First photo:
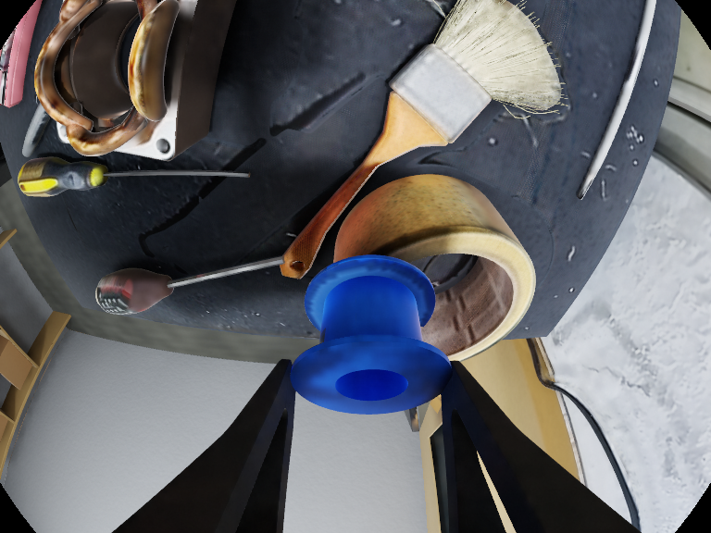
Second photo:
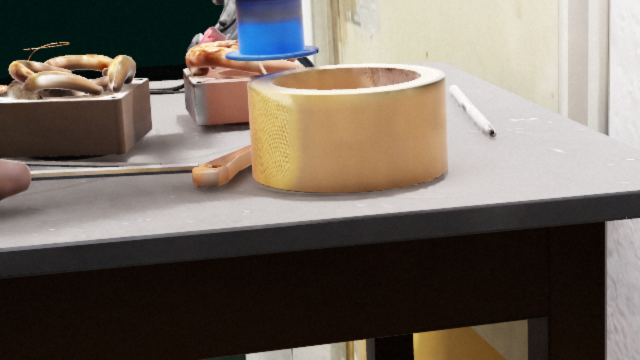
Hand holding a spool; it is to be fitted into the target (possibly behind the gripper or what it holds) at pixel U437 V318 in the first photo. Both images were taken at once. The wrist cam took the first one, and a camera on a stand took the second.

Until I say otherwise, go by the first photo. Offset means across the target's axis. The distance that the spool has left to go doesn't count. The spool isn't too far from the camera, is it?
No, it isn't.
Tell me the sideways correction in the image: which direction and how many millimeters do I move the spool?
Right, 27.7 mm
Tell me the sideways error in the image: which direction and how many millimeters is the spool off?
Left, 27.7 mm
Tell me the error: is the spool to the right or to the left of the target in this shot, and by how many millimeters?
To the left, 27.7 millimeters
